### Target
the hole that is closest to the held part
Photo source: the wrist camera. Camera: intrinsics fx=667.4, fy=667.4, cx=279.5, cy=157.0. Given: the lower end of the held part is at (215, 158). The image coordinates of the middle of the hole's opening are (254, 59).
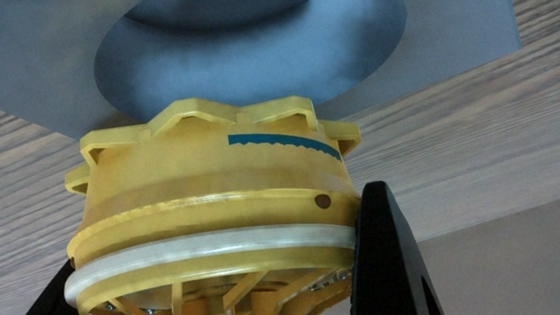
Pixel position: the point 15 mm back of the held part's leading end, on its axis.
(226, 241)

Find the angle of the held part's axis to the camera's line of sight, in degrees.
69

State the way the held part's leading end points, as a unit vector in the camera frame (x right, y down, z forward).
[-0.15, -0.93, 0.35]

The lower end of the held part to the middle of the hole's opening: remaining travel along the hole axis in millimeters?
12 mm

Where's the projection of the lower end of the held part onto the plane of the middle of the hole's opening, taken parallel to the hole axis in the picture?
(202, 96)

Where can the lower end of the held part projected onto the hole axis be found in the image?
(270, 124)

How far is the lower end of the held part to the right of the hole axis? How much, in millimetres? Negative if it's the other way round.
-10

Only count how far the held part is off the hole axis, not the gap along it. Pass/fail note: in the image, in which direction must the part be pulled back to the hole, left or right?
Right

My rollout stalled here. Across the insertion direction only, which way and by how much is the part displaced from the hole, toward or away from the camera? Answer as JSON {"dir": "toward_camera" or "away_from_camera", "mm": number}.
{"dir": "away_from_camera", "mm": 10}

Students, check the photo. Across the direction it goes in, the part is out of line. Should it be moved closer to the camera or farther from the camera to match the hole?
Closer

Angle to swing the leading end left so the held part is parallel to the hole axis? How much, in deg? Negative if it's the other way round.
4

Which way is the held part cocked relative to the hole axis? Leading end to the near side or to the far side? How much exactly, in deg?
0°

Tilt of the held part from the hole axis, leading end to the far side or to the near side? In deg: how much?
0°

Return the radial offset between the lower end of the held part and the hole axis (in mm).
14
